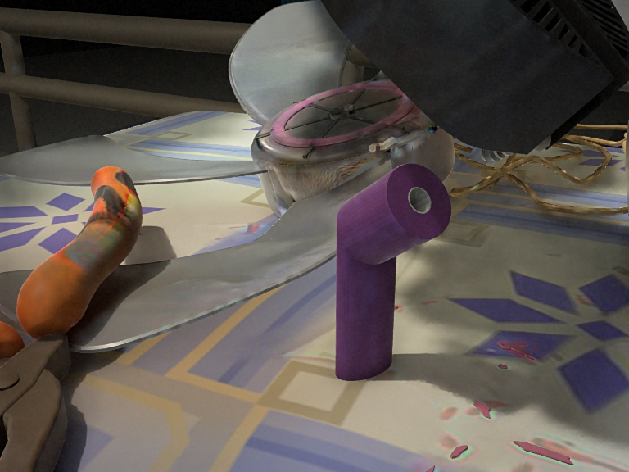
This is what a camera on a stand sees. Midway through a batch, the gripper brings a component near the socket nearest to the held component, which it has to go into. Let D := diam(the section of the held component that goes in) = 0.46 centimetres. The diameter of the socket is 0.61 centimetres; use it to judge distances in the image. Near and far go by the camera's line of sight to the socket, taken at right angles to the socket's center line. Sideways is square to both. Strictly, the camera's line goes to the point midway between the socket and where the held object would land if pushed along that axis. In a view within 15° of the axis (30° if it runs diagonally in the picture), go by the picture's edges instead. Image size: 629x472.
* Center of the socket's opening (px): (419, 200)
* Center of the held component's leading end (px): (481, 158)
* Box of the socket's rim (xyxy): [409, 188, 430, 212]
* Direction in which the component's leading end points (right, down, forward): [-0.62, 0.31, 0.72]
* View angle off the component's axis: 59.7°
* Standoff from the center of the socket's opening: 15.8 mm
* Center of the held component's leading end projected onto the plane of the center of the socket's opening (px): (437, 183)

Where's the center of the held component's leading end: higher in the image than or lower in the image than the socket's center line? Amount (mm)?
1.3 mm higher

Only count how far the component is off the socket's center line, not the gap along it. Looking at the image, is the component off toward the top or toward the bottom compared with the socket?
It's off toward the top of the image.

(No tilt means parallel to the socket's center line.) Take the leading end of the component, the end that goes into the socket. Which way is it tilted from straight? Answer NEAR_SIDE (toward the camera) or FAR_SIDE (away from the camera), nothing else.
NEAR_SIDE

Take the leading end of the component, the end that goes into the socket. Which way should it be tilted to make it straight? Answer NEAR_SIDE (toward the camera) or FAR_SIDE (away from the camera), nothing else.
FAR_SIDE

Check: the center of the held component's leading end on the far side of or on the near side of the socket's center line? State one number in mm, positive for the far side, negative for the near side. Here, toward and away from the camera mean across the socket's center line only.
7.6
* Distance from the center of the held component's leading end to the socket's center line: 7.7 mm
